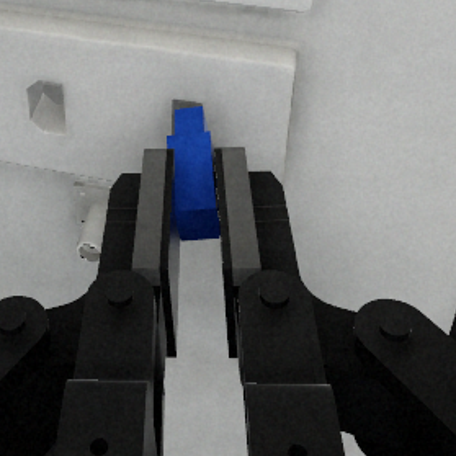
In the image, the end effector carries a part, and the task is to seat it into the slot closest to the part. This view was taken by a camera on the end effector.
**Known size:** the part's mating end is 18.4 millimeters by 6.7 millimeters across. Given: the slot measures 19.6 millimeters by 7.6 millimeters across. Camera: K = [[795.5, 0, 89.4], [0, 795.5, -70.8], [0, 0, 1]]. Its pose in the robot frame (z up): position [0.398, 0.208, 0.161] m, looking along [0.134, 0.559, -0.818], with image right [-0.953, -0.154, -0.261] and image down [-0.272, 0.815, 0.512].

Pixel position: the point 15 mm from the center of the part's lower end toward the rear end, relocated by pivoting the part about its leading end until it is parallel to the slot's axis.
[185, 183]
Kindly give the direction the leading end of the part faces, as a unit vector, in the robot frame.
[0.17, 0.03, -0.98]
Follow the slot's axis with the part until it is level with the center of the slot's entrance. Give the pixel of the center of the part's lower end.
[199, 114]
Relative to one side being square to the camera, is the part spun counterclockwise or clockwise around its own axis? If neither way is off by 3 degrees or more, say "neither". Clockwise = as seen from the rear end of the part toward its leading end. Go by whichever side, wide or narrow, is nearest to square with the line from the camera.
counterclockwise
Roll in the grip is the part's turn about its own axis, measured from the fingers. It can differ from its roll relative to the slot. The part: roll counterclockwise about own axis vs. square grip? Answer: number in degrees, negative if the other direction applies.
7
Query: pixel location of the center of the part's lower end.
[195, 135]
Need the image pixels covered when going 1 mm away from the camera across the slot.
2.8
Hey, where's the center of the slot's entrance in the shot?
[186, 129]
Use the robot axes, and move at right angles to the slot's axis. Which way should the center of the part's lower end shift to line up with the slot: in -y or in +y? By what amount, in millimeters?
+y, 6 mm
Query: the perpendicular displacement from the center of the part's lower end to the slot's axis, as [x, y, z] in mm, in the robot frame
[1.9, 6.5, 0.0]
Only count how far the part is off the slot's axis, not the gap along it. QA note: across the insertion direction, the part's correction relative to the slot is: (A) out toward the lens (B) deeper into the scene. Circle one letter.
B
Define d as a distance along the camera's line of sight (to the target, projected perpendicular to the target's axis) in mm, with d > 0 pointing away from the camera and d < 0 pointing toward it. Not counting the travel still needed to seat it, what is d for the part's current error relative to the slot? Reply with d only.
-6
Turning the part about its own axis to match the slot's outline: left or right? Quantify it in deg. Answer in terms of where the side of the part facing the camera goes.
right, 11 degrees
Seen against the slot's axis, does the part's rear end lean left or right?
right
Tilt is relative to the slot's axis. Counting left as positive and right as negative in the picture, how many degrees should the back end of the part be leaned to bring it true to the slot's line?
10°
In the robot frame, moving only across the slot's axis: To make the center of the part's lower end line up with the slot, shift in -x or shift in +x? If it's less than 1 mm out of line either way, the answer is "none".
+x
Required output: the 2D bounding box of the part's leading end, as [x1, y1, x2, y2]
[174, 106, 215, 163]
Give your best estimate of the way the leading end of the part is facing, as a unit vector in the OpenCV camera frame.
[0.09, -0.52, 0.85]
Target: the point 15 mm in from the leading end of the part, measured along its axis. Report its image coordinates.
[196, 185]
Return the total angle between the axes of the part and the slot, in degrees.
10 degrees
